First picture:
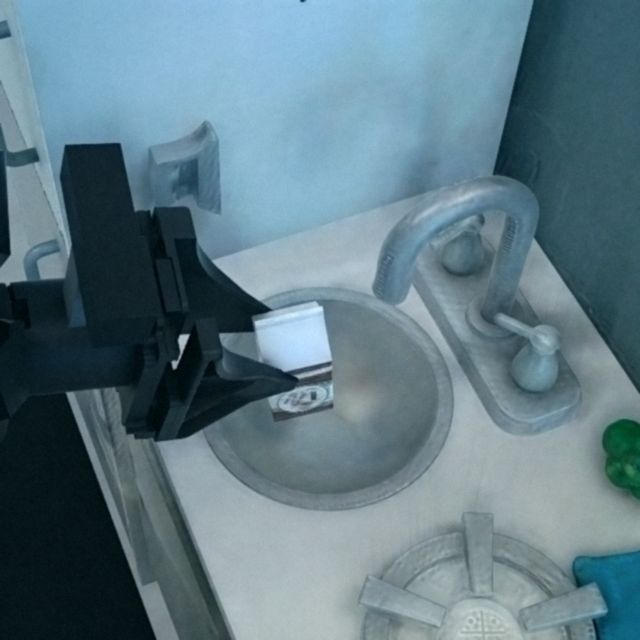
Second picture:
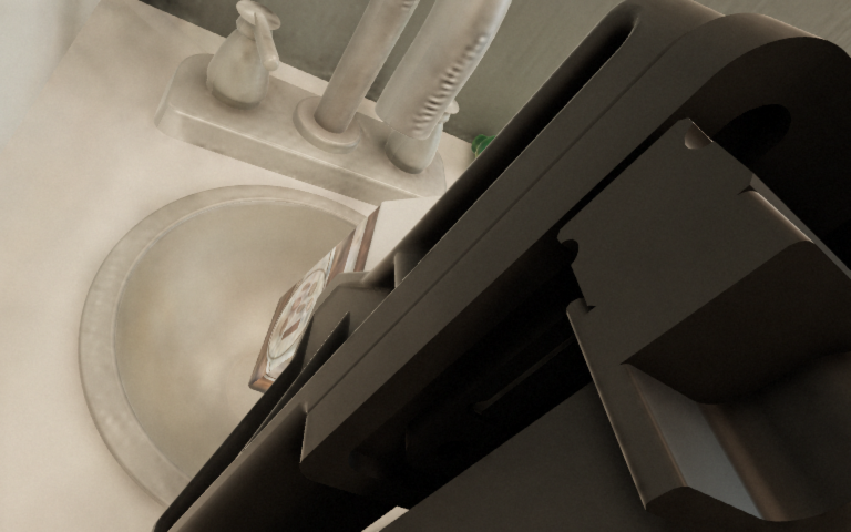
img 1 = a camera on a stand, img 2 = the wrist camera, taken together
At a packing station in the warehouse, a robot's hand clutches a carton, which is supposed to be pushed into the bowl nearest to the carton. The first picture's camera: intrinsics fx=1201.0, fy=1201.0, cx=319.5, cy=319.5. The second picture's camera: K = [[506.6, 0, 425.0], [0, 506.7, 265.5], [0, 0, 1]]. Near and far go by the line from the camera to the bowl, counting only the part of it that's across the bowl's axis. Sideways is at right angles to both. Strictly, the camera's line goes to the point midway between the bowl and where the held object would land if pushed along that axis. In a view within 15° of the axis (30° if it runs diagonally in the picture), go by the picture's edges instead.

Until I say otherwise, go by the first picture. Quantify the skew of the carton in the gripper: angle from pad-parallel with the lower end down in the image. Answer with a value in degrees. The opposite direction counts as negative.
0
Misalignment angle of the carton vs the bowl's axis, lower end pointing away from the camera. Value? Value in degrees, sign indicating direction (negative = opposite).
9
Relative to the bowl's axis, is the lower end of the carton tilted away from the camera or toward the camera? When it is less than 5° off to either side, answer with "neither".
away
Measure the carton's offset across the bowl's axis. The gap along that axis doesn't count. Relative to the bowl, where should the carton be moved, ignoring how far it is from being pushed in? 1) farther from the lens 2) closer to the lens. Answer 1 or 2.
1
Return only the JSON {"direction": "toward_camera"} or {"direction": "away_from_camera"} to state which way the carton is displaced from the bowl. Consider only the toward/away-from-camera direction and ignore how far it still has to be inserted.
{"direction": "toward_camera"}
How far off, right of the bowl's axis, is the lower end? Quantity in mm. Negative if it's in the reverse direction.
-17.8
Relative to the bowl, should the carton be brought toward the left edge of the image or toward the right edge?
It should be brought toward the right edge.
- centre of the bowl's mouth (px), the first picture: (325, 390)
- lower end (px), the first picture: (296, 387)
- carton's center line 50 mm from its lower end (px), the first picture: (293, 353)
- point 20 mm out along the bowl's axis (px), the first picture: (327, 373)
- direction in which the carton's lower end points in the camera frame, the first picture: [0.03, 0.43, 0.90]
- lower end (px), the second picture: (311, 358)
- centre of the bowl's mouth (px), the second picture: (311, 331)
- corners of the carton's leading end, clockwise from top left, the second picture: (280, 295), (363, 334), (343, 423), (246, 387)
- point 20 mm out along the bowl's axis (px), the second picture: (329, 307)
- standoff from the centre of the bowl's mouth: 11.5 mm
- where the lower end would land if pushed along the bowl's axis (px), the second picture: (301, 370)
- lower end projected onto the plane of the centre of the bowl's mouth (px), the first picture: (296, 396)
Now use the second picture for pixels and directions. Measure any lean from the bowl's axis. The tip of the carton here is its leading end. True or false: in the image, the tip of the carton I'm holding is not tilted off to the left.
False
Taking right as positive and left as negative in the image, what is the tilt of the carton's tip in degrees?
-9°
